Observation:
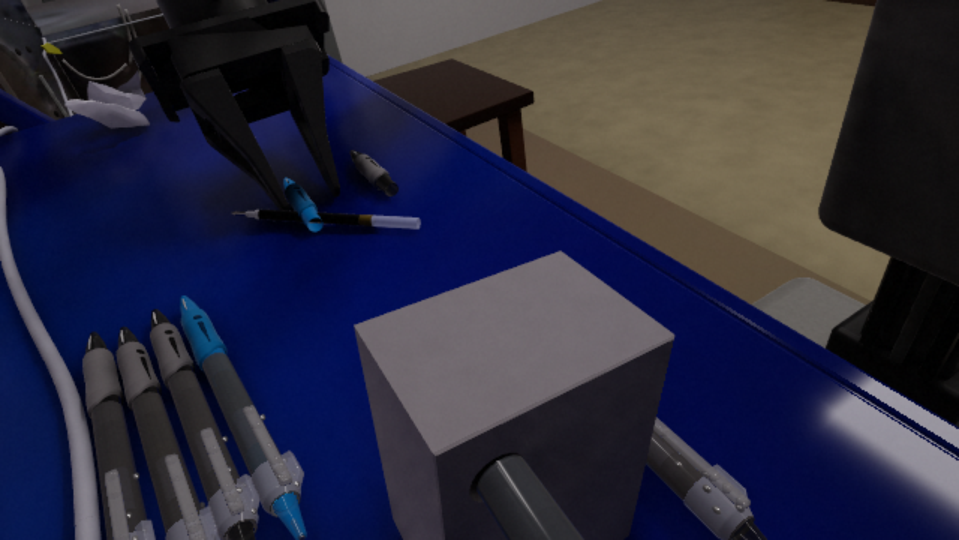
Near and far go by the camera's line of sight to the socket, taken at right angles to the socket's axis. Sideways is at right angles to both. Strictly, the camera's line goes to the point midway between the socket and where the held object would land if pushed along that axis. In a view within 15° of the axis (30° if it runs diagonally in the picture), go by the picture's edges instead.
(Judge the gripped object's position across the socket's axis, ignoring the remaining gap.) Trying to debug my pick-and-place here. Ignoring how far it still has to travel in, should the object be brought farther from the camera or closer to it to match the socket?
Farther
